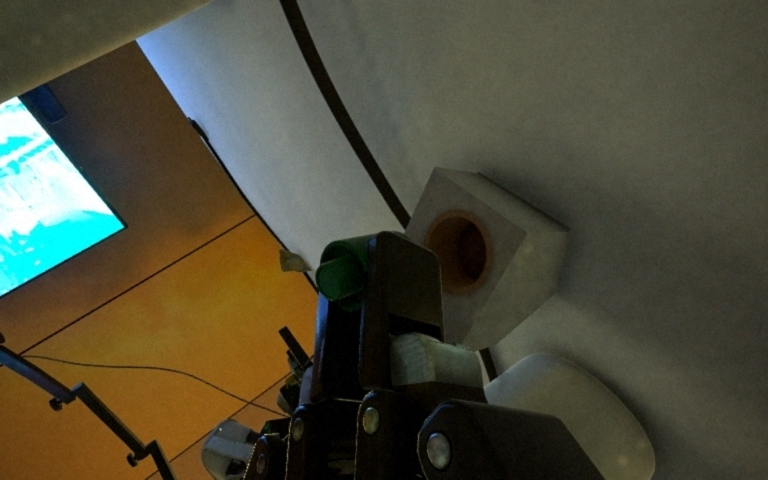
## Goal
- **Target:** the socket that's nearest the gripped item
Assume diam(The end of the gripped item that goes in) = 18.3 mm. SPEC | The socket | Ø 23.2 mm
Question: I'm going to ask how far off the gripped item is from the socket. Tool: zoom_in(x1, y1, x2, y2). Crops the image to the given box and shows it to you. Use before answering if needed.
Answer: zoom_in(220, 120, 470, 370)
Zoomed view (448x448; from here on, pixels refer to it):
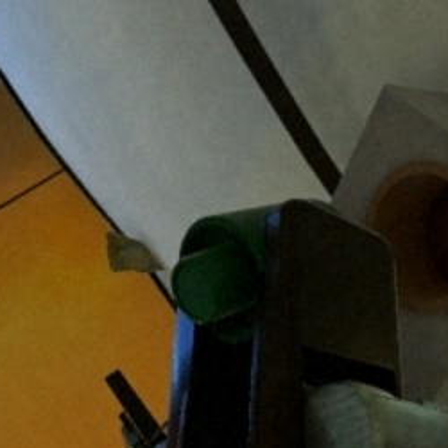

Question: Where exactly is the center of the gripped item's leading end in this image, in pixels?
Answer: (318, 244)

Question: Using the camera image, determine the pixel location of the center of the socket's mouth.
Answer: (421, 237)

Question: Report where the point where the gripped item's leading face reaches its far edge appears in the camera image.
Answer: (284, 246)

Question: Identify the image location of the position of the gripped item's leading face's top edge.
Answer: (308, 197)

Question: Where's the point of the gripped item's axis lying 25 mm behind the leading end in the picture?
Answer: (205, 286)

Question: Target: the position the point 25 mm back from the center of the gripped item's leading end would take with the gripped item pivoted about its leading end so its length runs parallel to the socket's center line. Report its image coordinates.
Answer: (194, 251)

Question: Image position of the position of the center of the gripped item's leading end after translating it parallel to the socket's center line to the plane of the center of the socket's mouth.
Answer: (401, 238)

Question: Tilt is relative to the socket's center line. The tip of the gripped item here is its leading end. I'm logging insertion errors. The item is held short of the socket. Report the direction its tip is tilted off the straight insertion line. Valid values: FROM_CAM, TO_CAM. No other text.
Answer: FROM_CAM

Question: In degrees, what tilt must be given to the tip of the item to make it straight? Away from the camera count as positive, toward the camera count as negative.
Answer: -3°

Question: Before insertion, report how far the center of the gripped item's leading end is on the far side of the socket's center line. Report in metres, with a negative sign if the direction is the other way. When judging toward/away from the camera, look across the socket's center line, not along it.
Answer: 0.0046

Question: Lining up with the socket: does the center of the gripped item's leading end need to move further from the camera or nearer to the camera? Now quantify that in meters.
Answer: Nearer, 0.0046 m

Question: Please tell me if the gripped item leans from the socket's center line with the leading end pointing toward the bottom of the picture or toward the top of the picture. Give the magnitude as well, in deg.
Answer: Up, 12°

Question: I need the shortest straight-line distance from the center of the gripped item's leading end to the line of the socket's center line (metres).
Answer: 0.0046 m
